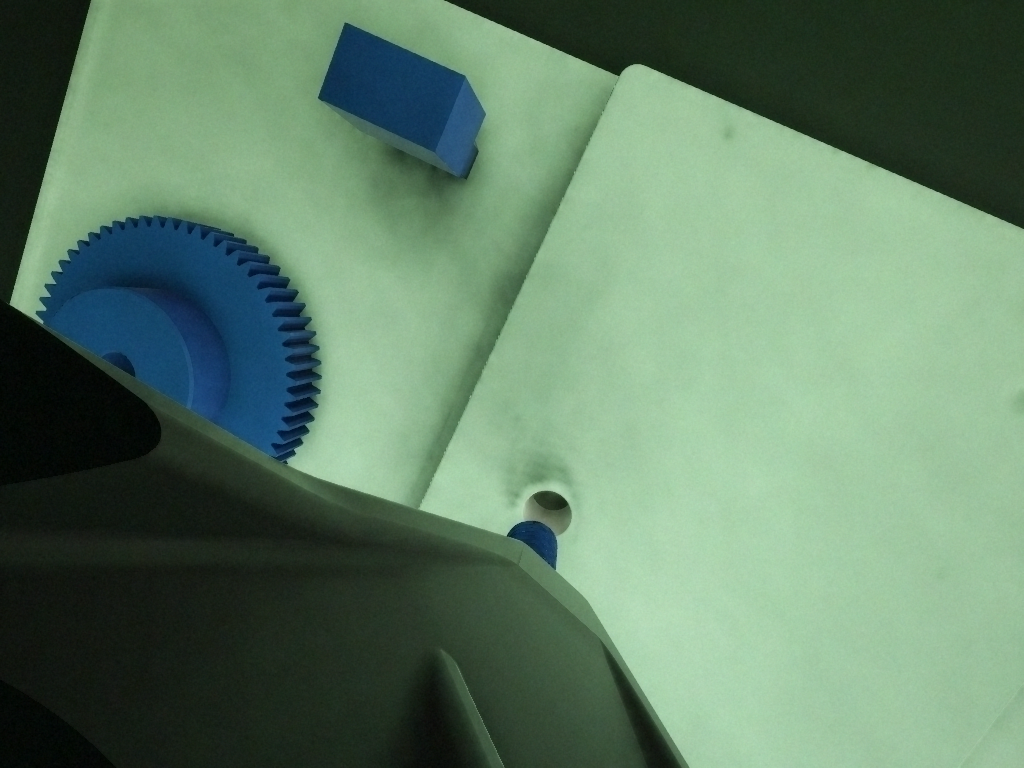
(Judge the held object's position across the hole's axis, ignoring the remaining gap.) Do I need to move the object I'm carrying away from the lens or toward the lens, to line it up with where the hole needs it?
I need to move it away from the lens.
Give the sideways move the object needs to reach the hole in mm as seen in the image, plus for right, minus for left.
+1.3 mm
